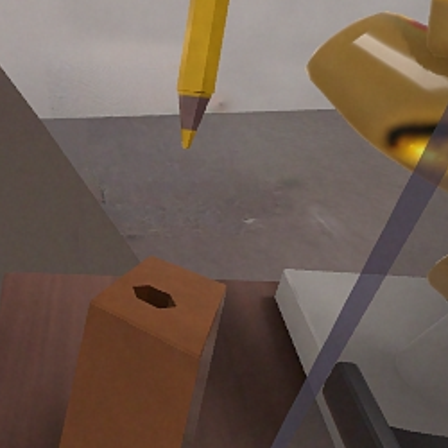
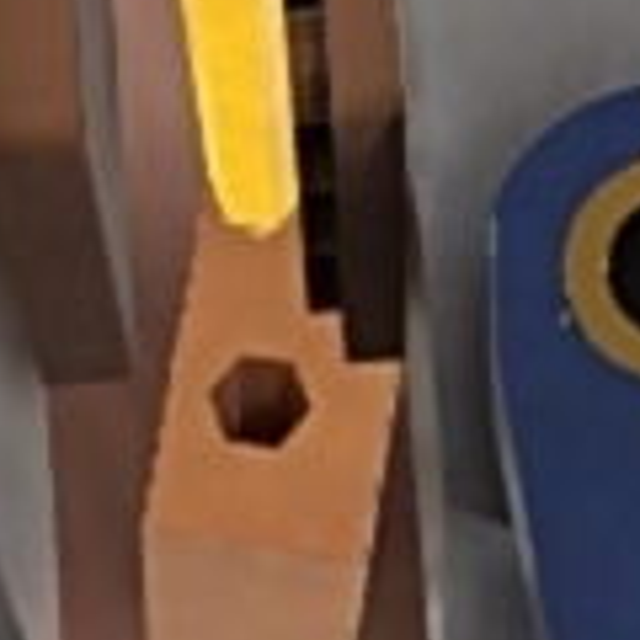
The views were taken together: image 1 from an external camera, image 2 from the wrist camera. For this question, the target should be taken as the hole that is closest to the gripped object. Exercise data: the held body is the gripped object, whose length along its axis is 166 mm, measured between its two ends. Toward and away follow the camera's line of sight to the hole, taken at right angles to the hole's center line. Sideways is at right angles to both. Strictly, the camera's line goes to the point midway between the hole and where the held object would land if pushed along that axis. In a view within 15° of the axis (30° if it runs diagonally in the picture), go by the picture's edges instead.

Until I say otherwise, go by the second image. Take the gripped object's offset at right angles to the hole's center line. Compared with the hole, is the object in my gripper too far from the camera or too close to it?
It's too far from the camera.
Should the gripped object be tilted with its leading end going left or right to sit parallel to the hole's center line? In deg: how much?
left, 3°
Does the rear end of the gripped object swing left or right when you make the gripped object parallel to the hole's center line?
right
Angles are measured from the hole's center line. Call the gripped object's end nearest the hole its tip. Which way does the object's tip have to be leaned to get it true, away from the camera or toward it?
Toward
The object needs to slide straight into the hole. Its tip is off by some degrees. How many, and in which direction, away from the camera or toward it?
6 degrees, away from the camera.
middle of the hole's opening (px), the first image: (153, 296)
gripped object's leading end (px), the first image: (185, 148)
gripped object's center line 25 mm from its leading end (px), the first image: (204, 28)
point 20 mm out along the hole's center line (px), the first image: (174, 201)
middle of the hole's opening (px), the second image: (259, 401)
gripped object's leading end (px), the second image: (263, 229)
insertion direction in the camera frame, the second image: [0.07, 0.33, 0.94]
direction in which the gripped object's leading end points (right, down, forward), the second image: [0.12, 0.23, 0.97]
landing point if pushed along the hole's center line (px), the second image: (258, 366)
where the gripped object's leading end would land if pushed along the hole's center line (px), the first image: (155, 289)
